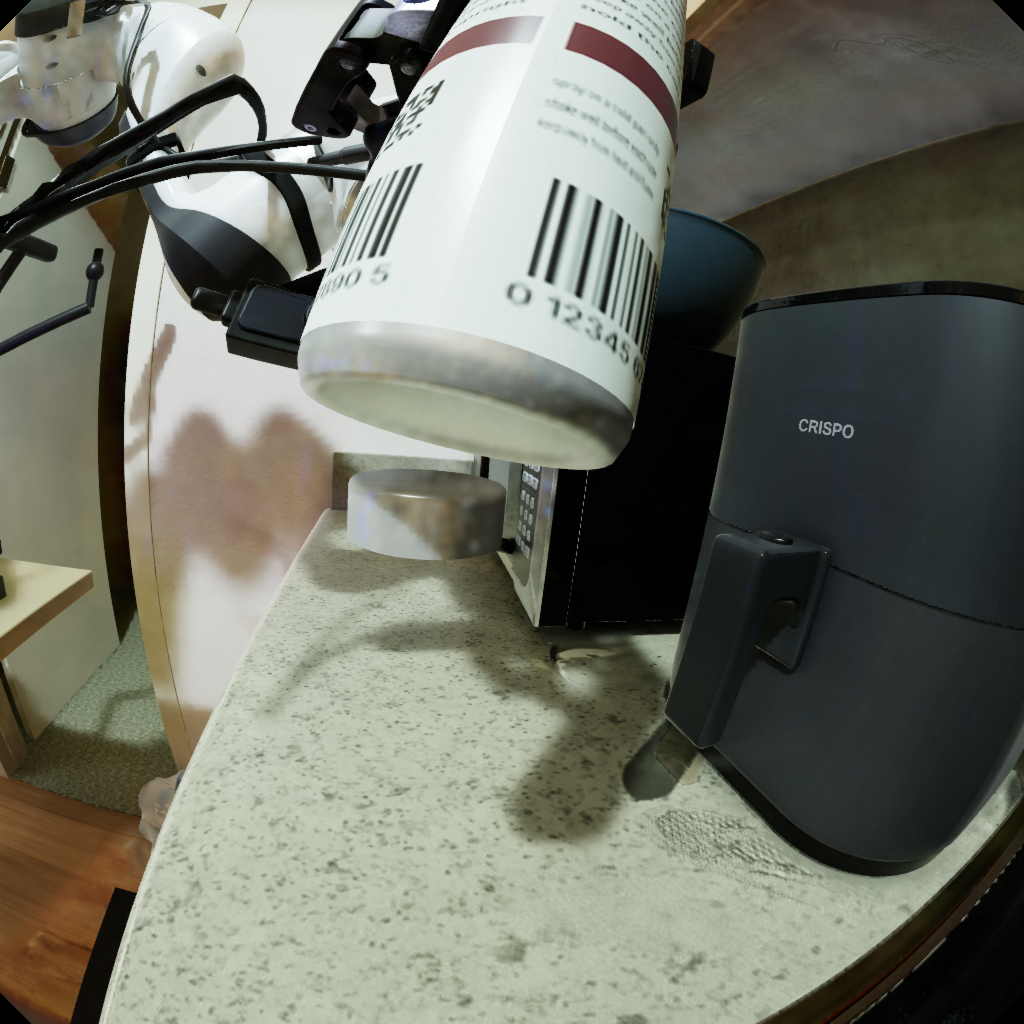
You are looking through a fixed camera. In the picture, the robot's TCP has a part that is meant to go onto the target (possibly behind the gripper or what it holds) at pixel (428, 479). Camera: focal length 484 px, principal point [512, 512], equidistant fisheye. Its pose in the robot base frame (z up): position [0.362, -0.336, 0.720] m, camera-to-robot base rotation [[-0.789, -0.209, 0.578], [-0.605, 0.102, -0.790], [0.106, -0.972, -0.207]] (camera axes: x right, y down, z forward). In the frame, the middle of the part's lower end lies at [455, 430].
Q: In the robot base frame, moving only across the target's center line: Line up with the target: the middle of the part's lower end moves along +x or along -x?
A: +x
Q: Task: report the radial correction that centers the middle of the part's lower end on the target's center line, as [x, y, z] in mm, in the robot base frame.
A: [5.0, 0.1, 0.0]
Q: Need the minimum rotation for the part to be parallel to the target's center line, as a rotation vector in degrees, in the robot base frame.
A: [-15, -2, 0]
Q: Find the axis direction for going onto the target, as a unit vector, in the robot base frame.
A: [0.00, 0.00, -1.00]
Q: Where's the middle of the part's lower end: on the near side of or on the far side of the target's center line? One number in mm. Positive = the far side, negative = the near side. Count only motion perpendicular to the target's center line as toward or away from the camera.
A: -3.5
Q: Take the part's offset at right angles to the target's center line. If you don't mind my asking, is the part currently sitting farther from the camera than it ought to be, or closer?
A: closer
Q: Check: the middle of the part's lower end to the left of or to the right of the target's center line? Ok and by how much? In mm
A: right, 3.6 mm
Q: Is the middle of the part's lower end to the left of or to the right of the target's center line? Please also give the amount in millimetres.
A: right, 3.6 mm
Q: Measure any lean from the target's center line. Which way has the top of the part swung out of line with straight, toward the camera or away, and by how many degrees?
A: Away from the camera, 12°
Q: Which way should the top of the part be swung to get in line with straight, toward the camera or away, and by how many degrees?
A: Toward the camera, 12°
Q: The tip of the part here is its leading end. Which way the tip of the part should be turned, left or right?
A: It should be turned to the right.
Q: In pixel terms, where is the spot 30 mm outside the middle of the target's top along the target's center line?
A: [446, 296]
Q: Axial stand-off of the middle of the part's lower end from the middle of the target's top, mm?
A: 8.5 mm
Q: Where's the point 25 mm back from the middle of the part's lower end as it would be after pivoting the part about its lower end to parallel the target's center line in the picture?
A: [472, 273]
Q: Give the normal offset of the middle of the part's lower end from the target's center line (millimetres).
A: 5.0 mm
